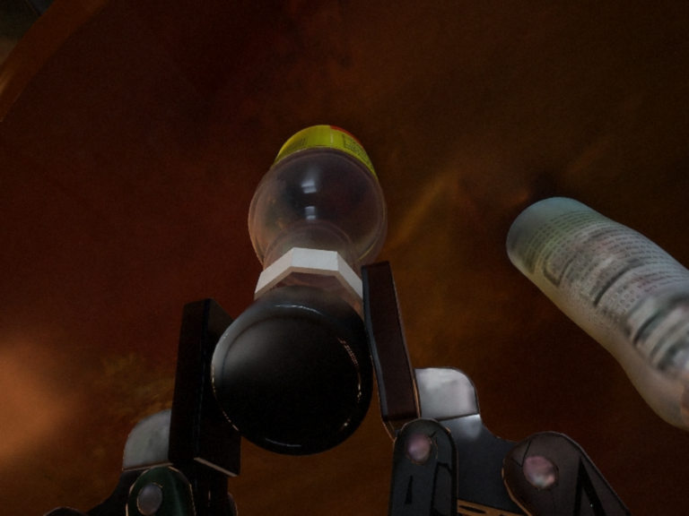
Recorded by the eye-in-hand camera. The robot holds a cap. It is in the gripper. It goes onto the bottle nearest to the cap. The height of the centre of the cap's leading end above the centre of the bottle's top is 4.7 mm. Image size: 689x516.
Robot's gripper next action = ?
Tilt the cap's tail end 7° right and 9° to the far side, pivoting on its leading end. Move the cap 6.7 mm to the near side. Then push it straight on.
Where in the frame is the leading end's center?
[302, 352]
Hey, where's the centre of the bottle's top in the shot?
[308, 319]
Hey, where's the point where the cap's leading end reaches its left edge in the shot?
[232, 344]
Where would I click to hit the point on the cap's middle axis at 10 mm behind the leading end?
[295, 369]
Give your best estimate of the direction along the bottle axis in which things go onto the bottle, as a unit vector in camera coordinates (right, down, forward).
[-0.03, -0.35, 0.94]
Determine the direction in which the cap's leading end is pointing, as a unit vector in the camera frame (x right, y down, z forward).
[0.07, -0.20, 0.98]
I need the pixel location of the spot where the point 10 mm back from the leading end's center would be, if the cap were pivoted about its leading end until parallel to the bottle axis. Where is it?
[300, 375]
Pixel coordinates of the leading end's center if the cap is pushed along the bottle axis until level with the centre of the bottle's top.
[303, 342]
